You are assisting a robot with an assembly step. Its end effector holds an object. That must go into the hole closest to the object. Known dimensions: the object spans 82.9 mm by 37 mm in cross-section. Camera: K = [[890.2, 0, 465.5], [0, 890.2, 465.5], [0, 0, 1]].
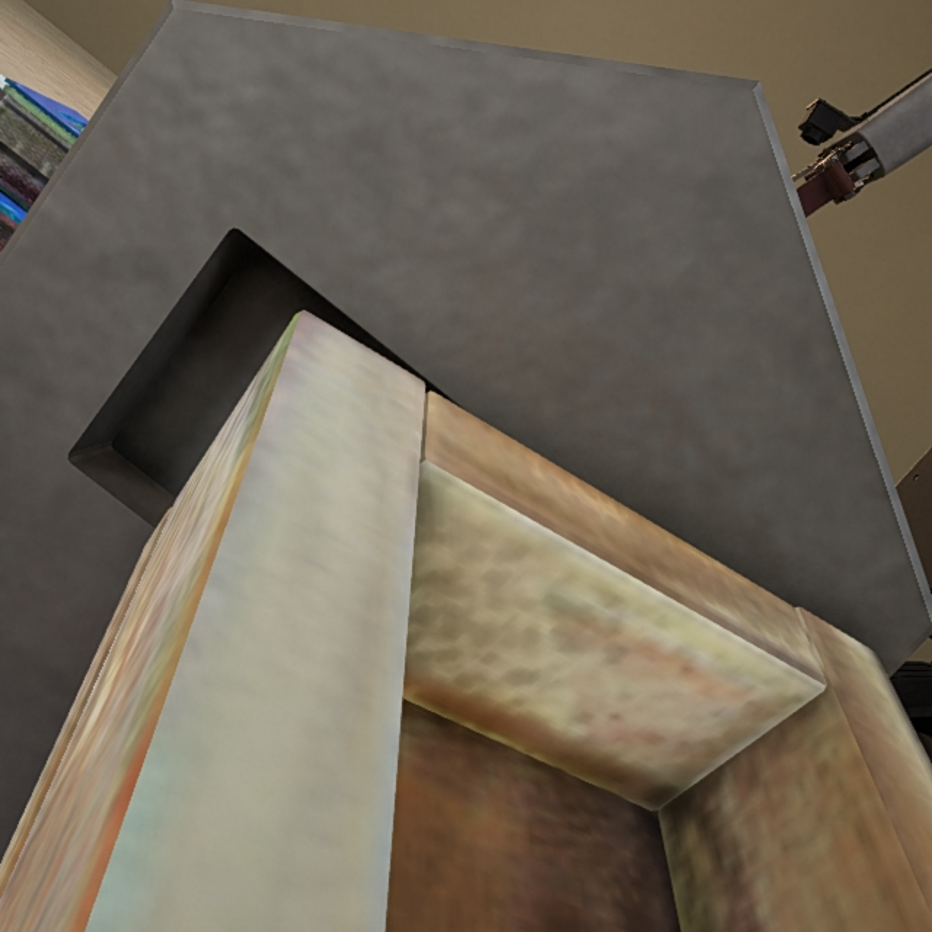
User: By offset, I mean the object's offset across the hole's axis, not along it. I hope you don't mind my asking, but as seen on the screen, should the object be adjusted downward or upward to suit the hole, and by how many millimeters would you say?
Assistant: Upward, 3.0 mm

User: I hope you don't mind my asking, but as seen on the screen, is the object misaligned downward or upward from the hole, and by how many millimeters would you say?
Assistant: Downward, 3.0 mm

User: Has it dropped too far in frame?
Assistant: Yes

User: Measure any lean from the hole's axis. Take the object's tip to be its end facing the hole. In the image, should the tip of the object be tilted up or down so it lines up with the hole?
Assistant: down

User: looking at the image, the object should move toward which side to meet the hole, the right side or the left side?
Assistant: the left side

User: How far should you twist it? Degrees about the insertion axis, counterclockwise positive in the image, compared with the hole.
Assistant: -3

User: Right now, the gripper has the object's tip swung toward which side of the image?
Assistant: Left
